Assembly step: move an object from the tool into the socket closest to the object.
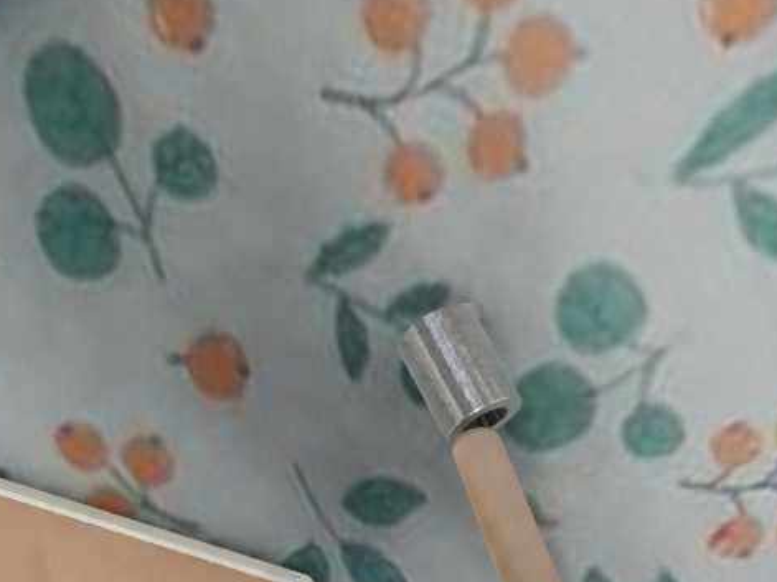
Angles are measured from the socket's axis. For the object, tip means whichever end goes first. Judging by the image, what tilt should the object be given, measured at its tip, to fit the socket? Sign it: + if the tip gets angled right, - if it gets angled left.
-6°

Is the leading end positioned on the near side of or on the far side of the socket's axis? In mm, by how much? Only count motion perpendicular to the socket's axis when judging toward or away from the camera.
3 mm to the near side

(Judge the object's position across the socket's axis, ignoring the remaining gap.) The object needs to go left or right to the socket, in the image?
Right

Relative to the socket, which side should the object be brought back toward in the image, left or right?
Right

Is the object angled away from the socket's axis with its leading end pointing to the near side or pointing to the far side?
far side

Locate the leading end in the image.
(473, 436)

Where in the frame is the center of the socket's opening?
(485, 422)

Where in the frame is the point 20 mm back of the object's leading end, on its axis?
(492, 486)

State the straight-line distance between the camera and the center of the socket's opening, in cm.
23.5 cm

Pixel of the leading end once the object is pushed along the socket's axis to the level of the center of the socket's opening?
(468, 428)

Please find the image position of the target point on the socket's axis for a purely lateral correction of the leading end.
(489, 430)
